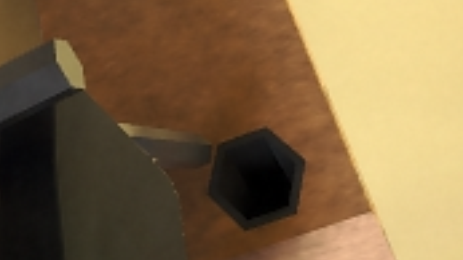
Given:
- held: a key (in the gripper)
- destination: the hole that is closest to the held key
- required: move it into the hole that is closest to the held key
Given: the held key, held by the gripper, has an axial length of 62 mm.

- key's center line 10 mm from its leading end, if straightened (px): (172, 115)

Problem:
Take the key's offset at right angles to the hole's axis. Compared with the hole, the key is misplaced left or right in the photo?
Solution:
Left

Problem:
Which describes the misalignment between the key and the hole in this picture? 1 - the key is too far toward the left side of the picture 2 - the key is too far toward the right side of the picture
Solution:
1
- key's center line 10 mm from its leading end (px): (168, 149)

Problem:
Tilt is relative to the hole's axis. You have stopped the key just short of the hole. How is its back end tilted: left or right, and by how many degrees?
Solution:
Left, 6°

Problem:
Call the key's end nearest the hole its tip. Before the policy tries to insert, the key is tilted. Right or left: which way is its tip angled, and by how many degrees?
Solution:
Right, 6 degrees
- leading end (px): (196, 151)

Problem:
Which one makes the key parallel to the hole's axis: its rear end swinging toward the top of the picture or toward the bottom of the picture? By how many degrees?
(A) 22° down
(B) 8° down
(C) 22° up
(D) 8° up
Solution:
C

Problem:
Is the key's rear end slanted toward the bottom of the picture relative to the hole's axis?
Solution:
yes
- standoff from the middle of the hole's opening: 1.6 mm

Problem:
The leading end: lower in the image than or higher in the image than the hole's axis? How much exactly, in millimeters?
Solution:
higher, 4.0 mm

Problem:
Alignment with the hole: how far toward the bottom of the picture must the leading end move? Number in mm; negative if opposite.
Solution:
4.0
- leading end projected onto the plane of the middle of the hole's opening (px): (200, 157)
